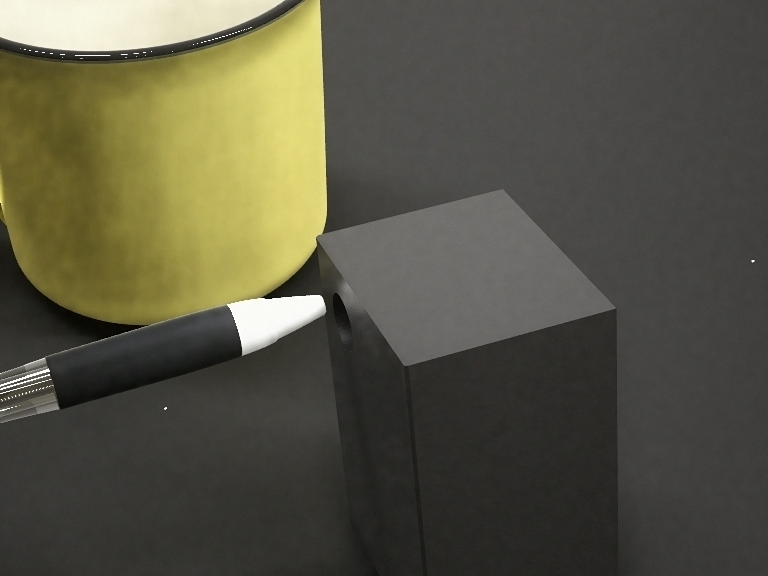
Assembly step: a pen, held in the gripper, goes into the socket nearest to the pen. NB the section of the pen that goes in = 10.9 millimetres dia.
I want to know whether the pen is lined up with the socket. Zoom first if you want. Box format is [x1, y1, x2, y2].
[110, 160, 400, 450]
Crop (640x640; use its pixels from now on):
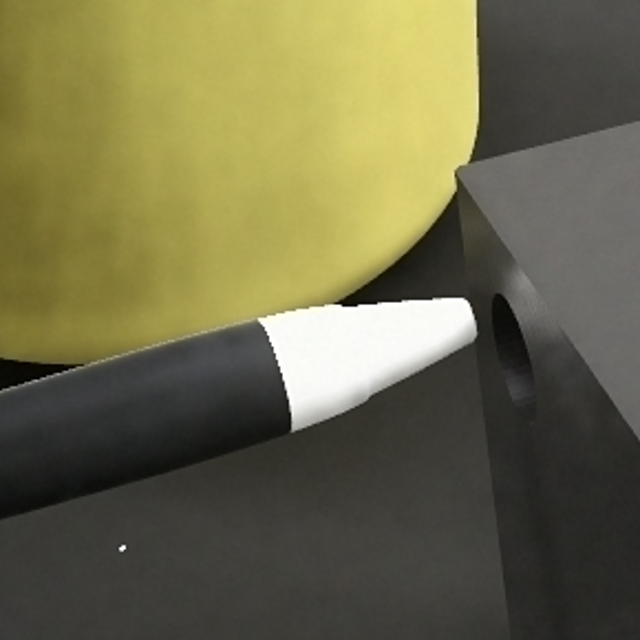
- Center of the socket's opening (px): [514, 358]
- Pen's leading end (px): [470, 318]
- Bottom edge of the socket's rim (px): [531, 424]
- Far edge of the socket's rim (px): [499, 361]
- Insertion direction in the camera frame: [0.94, -0.24, 0.25]
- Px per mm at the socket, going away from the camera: 2.5
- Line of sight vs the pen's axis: 78 degrees
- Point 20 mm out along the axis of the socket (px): [298, 415]
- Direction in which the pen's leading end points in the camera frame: [0.93, -0.27, 0.25]
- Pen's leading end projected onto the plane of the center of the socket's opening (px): [501, 310]
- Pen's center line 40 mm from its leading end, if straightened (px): [29, 434]
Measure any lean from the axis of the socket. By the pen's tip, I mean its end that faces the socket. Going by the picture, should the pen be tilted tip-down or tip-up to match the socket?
tip-down
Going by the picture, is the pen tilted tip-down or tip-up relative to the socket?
tip-up
